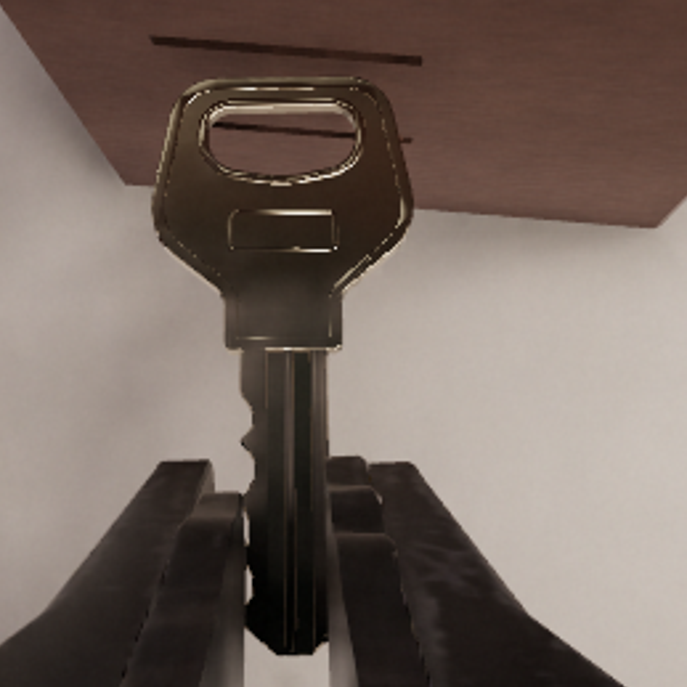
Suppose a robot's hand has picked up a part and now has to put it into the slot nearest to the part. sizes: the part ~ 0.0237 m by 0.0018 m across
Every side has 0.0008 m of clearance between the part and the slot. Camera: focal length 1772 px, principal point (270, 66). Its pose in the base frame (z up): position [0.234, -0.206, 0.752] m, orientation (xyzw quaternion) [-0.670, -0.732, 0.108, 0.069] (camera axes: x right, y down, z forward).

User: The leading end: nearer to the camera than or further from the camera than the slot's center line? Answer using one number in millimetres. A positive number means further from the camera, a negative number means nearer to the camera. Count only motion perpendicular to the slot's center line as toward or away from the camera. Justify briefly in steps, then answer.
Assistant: Leading end at (281, 80), slot at (285, 50)
Gap along the axis ≈ 2.4 mm
Pushed straight in, it lands at (283, 55)
Its miss has a component of 4.6 px further from the camera
Scale that way ≈ 2.73 px/mm
Offset = 4.6 / 2.73 = 1.7 mm
=> 1.7
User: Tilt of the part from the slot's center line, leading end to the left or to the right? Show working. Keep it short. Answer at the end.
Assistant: Leading end at (281, 80)
50 mm back along its center line: (286, 641)
If it were straight, that would be at (227, 640)
The difference has a component of 57.2 px to the right
At about 11.86 px/mm, that's 57.2 / 11.86 = 4.8 mm
Its tail end leans asin(4.8 / 50) = 6° that way, so its leading end points to the left
=> left
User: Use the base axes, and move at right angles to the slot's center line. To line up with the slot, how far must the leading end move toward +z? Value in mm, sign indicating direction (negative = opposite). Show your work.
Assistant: Move to the right ≈ 0.2 mm, along [0.00, 1.00, -0.06]
Move further from the camera ≈ -1.7 mm, along [0.00, -0.06, -1.00]
z: 0.2 × -0.06 + -1.7 × -1.0 = 1.7 mm
=> 1.7
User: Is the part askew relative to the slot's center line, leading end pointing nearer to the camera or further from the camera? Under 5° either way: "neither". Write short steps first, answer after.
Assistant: If it were straight, the part would be seen about 76° from end-on
It's seen about 67° from end-on
Its tail end leans 76 - 67 = 9° nearer to the camera, so its leading end points further from the camera
=> further
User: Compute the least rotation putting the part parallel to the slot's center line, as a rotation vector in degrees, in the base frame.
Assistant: [0, 8, -6]
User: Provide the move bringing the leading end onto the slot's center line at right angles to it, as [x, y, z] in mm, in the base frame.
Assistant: [0.0, 0.3, 1.7]
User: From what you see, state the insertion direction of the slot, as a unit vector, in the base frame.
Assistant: [-1.00, 0.00, 0.00]
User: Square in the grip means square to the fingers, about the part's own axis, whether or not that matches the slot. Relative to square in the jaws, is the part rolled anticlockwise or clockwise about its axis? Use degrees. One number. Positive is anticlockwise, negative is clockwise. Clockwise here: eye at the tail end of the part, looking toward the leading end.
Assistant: 0
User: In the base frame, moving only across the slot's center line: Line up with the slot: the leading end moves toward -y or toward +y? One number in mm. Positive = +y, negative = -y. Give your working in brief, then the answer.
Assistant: Move to the right ≈ 0.2 mm, along [0.00, 1.00, -0.06]
Move further from the camera ≈ -1.7 mm, along [0.00, -0.06, -1.00]
y: 0.2 × 1.0 + -1.7 × -0.06 = 0.3 mm
=> 0.3
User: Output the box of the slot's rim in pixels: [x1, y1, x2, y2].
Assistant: [148, 35, 422, 65]
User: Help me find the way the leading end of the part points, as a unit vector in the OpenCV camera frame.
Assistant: [-0.01, -0.92, 0.39]
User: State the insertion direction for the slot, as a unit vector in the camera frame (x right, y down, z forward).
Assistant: [0.09, -0.96, 0.25]
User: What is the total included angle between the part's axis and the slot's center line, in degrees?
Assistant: 10
